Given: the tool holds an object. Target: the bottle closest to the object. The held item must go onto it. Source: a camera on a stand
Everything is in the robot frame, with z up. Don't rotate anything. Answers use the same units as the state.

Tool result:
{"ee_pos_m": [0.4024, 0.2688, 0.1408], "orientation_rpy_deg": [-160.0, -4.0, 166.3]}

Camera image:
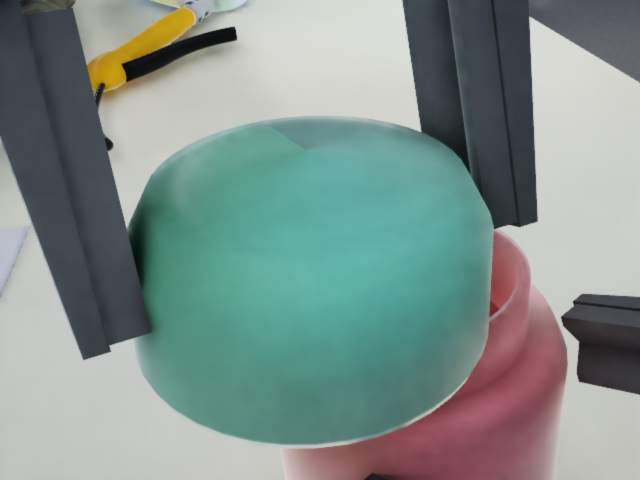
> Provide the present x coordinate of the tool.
0.4024

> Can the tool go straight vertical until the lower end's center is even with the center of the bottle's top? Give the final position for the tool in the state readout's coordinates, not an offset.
[0.4024, 0.2688, 0.1331]

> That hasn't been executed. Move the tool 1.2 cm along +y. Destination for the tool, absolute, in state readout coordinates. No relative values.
[0.4024, 0.2808, 0.1408]
